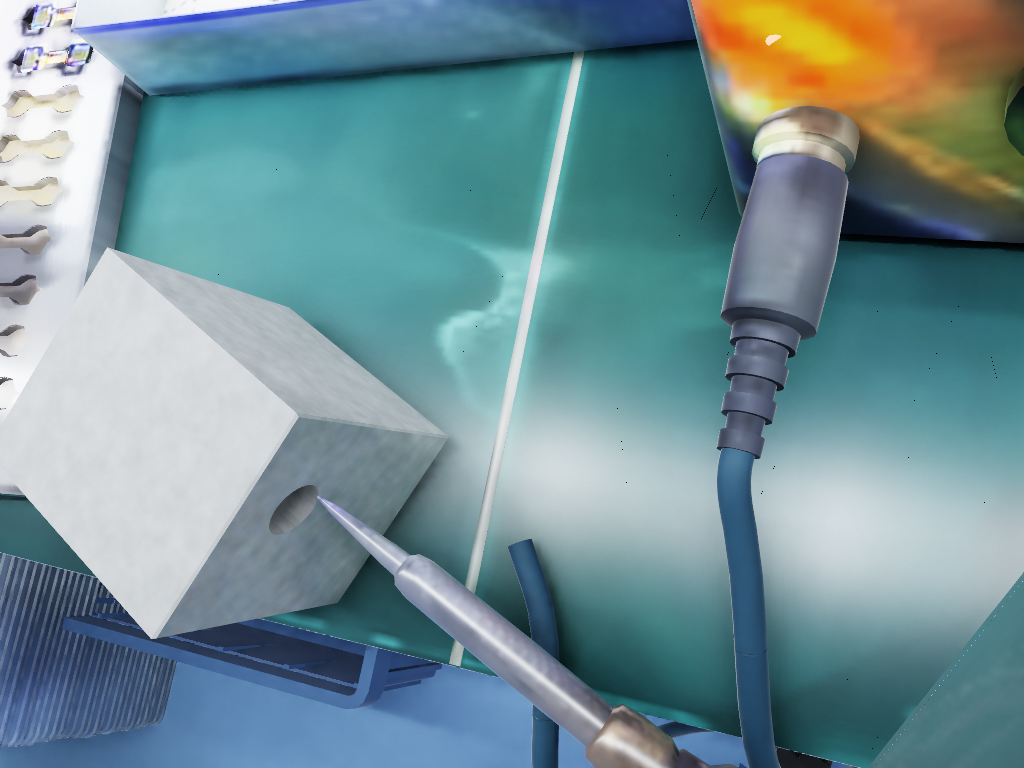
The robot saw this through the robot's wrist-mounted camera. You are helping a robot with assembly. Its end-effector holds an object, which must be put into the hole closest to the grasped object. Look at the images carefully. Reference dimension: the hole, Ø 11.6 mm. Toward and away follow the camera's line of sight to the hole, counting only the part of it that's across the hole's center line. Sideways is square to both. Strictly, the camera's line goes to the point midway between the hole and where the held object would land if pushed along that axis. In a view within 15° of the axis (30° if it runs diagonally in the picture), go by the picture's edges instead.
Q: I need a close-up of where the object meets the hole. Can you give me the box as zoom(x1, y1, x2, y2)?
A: zoom(230, 410, 410, 590)
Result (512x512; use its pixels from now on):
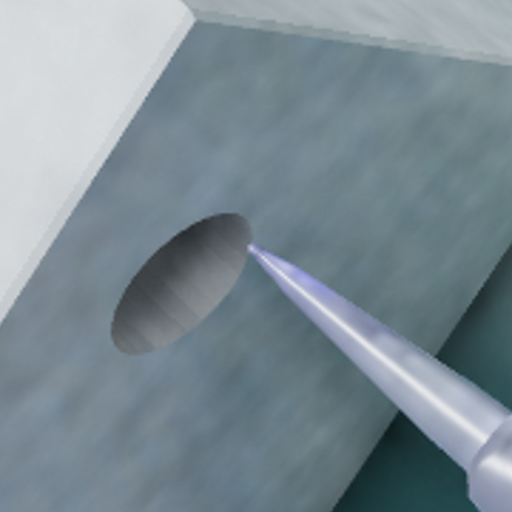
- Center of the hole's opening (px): [183, 284]
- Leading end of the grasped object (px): [250, 246]
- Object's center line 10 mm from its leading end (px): [364, 339]
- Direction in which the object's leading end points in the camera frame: [-0.79, -0.59, 0.19]
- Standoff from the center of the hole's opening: 1.9 mm
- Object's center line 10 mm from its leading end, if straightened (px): [352, 339]
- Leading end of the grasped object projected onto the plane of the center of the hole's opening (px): [231, 229]

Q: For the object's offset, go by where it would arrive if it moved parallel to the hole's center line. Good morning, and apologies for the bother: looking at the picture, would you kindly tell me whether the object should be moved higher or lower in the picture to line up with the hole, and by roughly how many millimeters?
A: Lower, by 4.7 mm

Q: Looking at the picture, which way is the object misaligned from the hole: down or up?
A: Up

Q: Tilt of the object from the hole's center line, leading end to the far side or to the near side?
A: Near side

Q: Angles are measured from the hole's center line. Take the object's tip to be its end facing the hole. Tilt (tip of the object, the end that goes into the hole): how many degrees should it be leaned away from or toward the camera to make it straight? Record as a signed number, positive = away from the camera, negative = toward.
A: 11°
